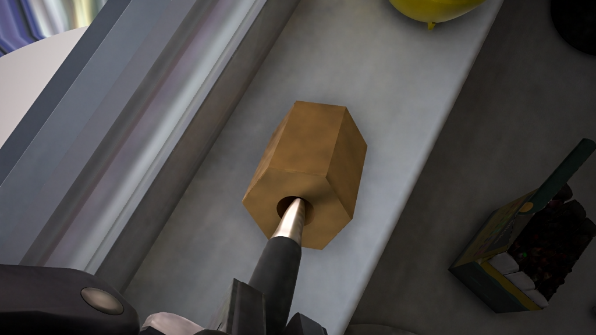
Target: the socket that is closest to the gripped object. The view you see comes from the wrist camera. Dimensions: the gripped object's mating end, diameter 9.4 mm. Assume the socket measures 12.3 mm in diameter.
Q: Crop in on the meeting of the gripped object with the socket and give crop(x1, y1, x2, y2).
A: crop(240, 140, 390, 290)
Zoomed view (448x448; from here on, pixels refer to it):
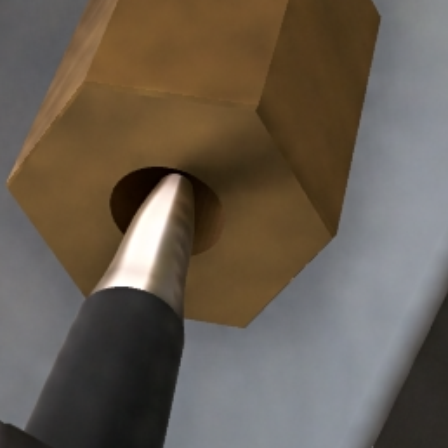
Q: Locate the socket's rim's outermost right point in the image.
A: (223,231)
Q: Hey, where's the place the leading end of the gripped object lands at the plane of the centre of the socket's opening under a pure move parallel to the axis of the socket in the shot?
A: (178,179)
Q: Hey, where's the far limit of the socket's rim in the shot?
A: (154,253)
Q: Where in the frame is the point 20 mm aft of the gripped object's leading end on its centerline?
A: (137,306)
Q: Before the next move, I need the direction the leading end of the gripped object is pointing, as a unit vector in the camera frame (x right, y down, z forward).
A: [0.18, -0.50, 0.85]
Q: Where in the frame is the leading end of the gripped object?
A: (176,187)
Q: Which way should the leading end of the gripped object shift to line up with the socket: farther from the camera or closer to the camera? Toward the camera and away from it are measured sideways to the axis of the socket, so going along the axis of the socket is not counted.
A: Farther
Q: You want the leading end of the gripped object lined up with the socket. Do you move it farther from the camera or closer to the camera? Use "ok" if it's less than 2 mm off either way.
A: Farther
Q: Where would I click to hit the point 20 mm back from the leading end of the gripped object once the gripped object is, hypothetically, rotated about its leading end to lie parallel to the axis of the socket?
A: (131,324)
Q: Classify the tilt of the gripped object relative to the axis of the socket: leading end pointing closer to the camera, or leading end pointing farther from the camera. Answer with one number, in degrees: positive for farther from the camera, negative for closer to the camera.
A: 7
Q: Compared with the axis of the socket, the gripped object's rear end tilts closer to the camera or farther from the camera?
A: Closer
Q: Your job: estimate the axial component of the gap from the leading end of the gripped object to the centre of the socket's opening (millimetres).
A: 1.2
